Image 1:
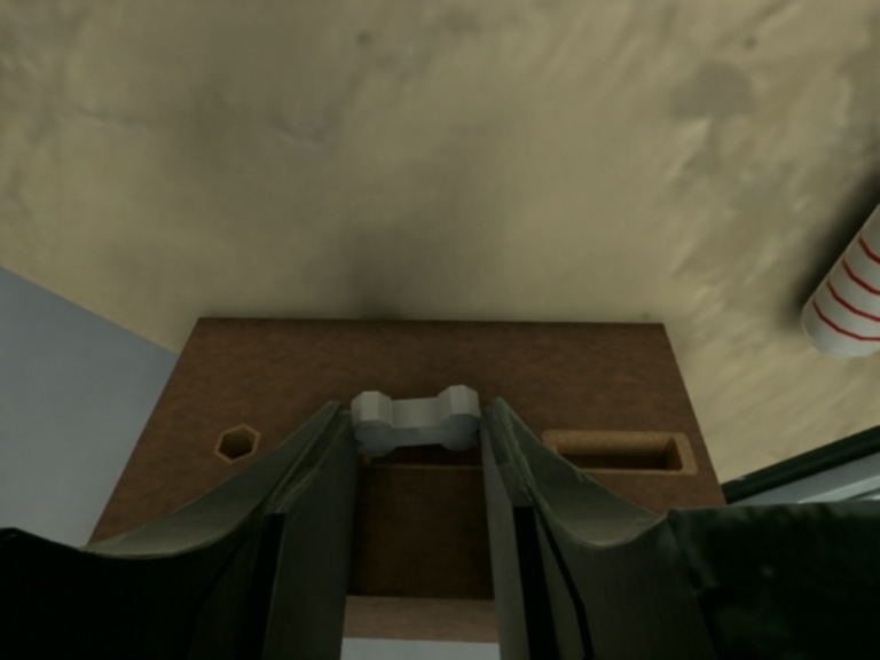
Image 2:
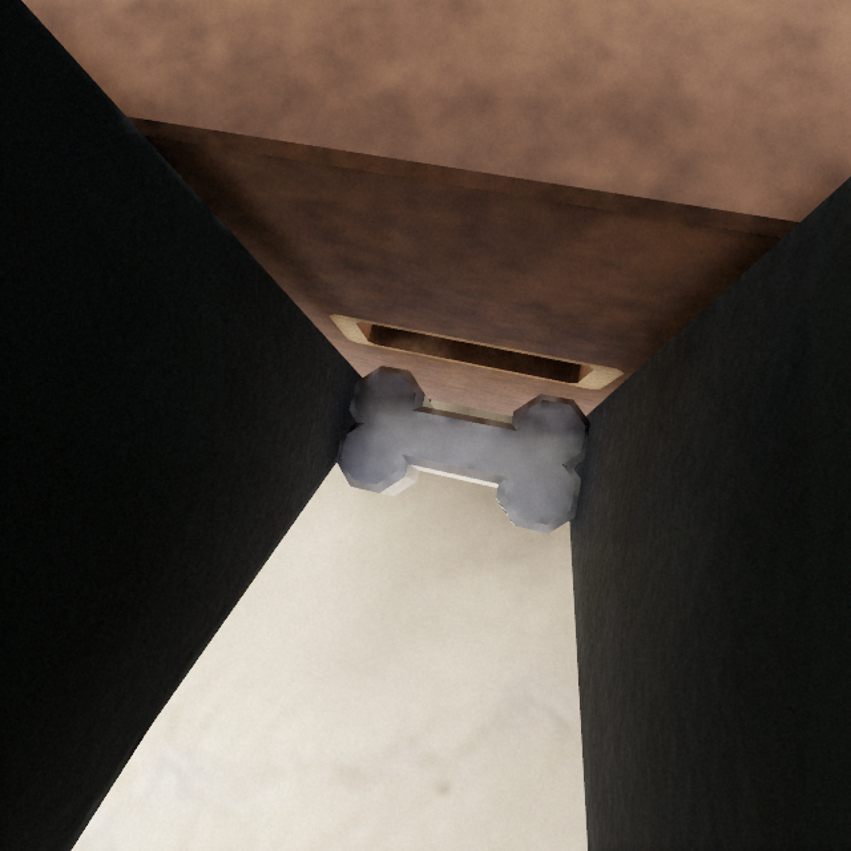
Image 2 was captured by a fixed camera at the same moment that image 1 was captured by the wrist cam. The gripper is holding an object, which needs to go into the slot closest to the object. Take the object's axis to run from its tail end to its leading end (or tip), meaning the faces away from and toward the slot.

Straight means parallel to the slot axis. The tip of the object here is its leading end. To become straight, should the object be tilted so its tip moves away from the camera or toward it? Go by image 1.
It should be tilted so its tip moves toward the camera.

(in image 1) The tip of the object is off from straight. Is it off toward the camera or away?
away

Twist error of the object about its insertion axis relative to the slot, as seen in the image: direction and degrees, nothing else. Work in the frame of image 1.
counterclockwise 6°

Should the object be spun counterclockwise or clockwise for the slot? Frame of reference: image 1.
Clockwise

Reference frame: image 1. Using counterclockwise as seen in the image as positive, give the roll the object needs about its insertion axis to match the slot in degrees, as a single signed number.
-6

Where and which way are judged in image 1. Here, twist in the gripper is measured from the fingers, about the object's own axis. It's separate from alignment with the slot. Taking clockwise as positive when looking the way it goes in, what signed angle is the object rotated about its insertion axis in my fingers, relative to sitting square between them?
-2°

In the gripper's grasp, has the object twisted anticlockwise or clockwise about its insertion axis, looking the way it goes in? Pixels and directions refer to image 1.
Anticlockwise

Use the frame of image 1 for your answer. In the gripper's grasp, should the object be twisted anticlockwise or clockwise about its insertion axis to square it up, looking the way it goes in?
Clockwise

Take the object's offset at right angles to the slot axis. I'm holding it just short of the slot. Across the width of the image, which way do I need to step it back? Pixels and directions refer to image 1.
To the right.
